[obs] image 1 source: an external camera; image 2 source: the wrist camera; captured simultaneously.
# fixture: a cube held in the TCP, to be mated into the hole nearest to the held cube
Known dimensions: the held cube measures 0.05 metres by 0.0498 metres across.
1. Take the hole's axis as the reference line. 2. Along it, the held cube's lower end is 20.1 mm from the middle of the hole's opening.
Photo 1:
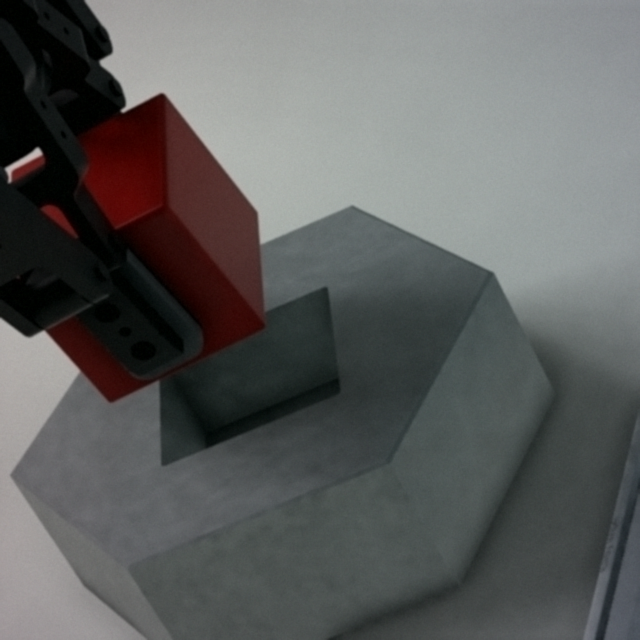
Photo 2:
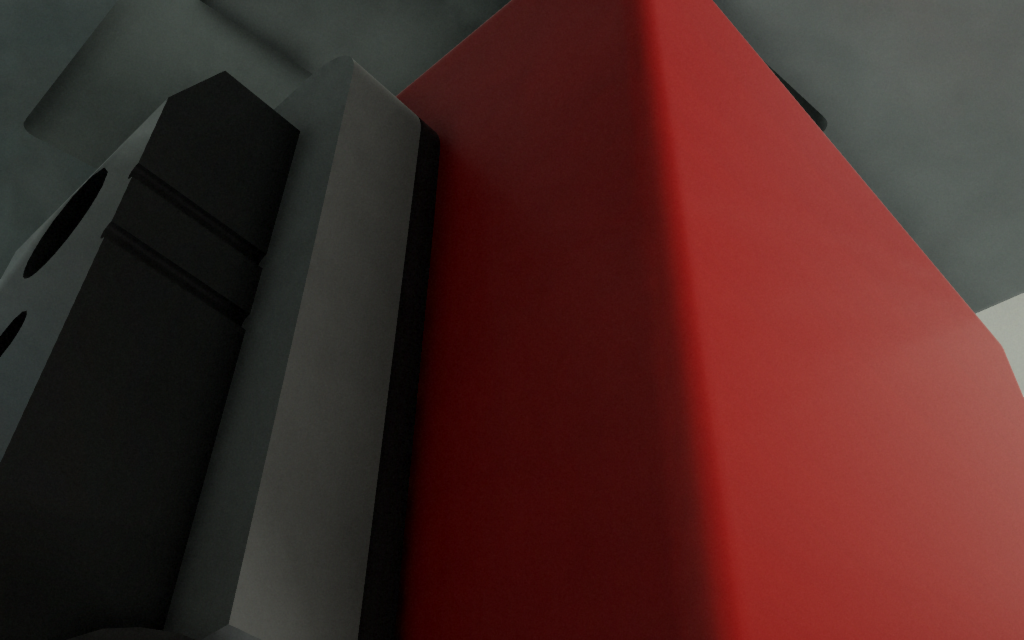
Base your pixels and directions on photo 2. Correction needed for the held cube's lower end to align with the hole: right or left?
Left
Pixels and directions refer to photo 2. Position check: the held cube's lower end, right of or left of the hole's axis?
Right
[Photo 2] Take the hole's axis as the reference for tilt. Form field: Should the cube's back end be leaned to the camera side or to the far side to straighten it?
The back end should be leaned 9° to the far side.
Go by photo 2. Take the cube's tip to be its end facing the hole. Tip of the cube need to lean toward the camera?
Yes
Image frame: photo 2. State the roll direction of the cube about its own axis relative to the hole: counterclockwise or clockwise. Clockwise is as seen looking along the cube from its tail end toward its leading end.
Clockwise
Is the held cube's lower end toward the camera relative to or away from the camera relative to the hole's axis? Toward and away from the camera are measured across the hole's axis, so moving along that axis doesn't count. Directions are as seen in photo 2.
Away
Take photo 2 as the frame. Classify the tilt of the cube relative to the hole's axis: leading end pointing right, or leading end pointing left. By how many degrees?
Right, 1°
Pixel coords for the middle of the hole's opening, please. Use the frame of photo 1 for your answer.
(246, 374)
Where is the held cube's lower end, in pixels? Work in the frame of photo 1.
(185, 307)
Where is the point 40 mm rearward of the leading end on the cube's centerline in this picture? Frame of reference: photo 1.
(105, 211)
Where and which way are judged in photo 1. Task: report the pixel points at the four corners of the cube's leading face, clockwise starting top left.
(109, 287), (259, 212), (267, 330), (109, 406)
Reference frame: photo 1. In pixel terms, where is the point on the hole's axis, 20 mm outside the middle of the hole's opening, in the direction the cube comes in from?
(214, 319)
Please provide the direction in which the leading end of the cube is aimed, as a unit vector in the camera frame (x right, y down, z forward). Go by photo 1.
[0.50, 0.63, 0.59]
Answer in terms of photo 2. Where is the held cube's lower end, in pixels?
(576, 321)
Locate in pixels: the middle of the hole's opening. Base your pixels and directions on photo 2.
(420, 127)
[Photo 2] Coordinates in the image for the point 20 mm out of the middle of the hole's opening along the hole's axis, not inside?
(403, 302)
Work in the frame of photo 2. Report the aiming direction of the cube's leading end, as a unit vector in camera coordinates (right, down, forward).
[0.03, -0.71, 0.70]
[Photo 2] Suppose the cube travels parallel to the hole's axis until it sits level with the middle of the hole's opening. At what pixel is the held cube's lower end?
(573, 145)
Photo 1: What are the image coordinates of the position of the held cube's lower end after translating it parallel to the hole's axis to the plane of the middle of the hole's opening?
(218, 361)
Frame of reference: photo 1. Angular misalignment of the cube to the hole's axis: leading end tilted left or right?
Right
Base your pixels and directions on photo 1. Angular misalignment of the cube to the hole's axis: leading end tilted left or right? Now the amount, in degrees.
Right, 8°
